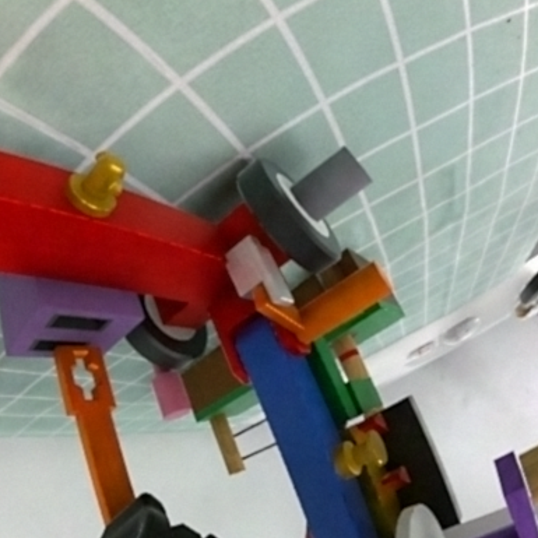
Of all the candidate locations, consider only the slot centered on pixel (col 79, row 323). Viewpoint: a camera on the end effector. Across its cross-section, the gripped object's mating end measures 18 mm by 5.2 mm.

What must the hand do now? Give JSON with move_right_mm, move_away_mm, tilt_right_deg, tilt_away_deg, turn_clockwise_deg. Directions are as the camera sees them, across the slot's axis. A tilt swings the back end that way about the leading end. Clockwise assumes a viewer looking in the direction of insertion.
{"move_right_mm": 3.3, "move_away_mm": -13.2, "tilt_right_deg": 1, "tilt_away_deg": 1, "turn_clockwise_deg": 5}

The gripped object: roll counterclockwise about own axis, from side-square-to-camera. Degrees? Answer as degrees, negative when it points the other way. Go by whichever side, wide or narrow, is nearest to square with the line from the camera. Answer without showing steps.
-29.7

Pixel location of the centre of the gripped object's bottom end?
(76, 349)

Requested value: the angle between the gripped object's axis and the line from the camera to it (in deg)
63.5°

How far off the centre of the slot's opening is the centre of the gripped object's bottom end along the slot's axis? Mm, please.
2.9 mm

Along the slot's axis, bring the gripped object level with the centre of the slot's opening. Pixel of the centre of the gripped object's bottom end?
(75, 342)

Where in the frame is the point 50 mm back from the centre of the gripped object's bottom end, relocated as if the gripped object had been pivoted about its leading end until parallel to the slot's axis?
(113, 480)
